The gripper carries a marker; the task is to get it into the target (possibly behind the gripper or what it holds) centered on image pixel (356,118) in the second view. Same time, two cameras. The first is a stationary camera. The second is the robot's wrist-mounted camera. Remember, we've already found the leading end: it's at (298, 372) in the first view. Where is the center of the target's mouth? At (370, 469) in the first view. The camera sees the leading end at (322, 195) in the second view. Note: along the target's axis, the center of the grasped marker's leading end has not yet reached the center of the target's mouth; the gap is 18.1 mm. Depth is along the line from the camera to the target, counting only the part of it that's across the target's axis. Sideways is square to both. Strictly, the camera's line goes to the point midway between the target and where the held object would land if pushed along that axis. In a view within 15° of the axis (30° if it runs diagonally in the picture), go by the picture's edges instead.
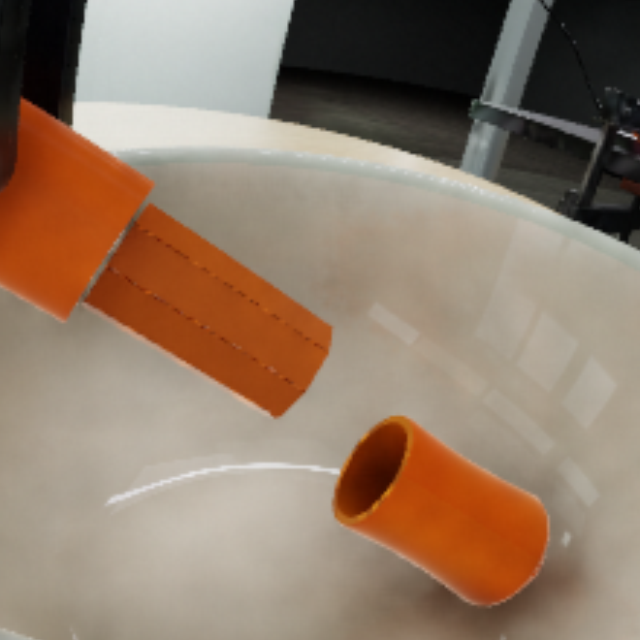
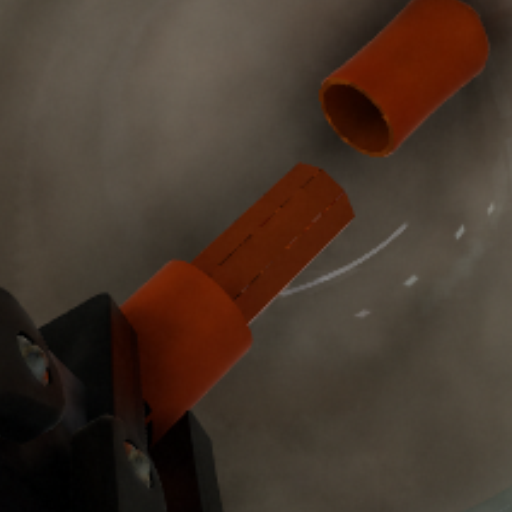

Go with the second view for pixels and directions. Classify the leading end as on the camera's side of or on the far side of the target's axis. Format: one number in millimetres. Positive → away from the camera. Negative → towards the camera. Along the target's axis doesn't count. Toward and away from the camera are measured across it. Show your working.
The second view: leading end at (322, 195), target at (356, 118)
The first view: leading end at (298, 372), target at (370, 469)
Let g be the gap along the axis, d the offset away from the second view's camera, and s the offset downward in the second view
s ≈ 5.6 mm
In the second view it looks 12.5 mm out along the axis: 0.85 g + 0.53 d - 0.01 s = 12.5
In the first view it looks -5.4 mm across the axis (down is positive): 1.0 d - 0.01 s = -5.4
Solving: g = 18.1 mm, d = -5.3 mm
Answer: -5.3

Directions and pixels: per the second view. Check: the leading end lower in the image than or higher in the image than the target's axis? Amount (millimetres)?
5.6 mm lower
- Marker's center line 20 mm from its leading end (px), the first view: (160, 283)
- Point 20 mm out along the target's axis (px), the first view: (251, 396)
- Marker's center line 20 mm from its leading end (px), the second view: (239, 274)
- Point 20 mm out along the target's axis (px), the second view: (281, 187)
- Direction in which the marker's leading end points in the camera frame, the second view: [0.64, -0.57, 0.51]
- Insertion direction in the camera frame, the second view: [0.65, -0.57, 0.50]
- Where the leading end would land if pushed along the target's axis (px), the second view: (390, 130)
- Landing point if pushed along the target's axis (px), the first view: (408, 443)
